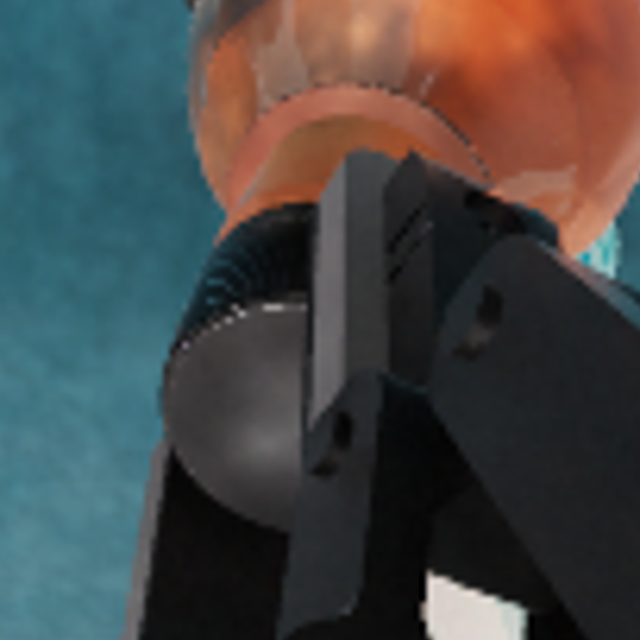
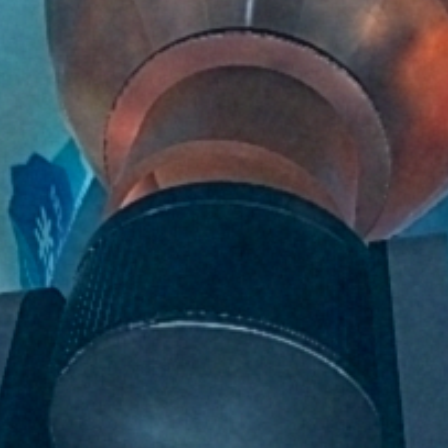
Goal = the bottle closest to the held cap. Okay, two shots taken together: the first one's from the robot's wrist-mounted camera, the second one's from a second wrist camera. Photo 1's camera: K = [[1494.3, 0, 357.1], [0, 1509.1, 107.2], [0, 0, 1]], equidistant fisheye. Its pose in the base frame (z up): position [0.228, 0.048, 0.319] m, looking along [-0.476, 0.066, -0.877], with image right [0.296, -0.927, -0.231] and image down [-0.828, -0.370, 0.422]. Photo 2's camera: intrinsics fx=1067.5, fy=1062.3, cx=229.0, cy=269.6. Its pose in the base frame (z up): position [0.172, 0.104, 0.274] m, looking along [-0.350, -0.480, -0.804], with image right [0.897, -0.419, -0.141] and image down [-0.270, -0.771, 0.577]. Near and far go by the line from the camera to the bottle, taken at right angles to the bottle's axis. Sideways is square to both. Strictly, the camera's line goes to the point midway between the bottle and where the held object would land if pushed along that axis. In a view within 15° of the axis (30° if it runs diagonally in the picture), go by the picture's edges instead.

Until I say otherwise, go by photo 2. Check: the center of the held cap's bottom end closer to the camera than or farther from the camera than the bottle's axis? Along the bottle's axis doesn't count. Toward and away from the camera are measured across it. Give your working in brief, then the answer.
Photo 2: leading end at (229, 305), bottle at (224, 251)
Photo 1: leading end at (333, 324), bottle at (323, 287)
Let g be the gap along the axis, d the offset away from photo 2's camera, and s the offset to the right in photo 2
s ≈ 1.8 mm
In photo 2 it looks 4.9 mm out along the axis: 0.58 g + 0.81 d - 0.01 s = 4.9
In photo 1 it looks 2.5 mm across the axis (right is positive): 0.85 d + 0.53 s = 2.5
Solving: g = 5.9 mm, d = 1.8 mm
Final answer: Farther
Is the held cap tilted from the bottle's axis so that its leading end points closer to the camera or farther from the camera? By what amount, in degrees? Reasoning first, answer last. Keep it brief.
If it were straight, the held cap would be seen about 38° from end-on
It's seen about 43° from end-on
Its back end leans 43 - 38 = 5° farther from the camera, so its leading end points closer to the camera
Final answer: 5° closer
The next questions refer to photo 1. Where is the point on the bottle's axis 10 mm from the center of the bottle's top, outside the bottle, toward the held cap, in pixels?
(298, 339)
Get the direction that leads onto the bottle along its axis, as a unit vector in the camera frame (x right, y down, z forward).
[0.23, -0.42, 0.88]
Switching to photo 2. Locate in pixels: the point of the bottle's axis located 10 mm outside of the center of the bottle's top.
(208, 312)
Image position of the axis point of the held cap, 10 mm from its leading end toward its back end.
(221, 382)
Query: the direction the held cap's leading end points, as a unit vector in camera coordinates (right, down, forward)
[0.07, -0.66, 0.75]
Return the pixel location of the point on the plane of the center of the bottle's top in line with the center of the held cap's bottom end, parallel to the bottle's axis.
(237, 270)
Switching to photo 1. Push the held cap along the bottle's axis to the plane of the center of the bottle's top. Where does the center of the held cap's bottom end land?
(346, 294)
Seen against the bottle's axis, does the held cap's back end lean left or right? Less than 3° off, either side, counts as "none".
Right
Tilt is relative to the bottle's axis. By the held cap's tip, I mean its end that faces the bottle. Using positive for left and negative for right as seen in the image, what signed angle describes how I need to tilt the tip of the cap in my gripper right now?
-7°
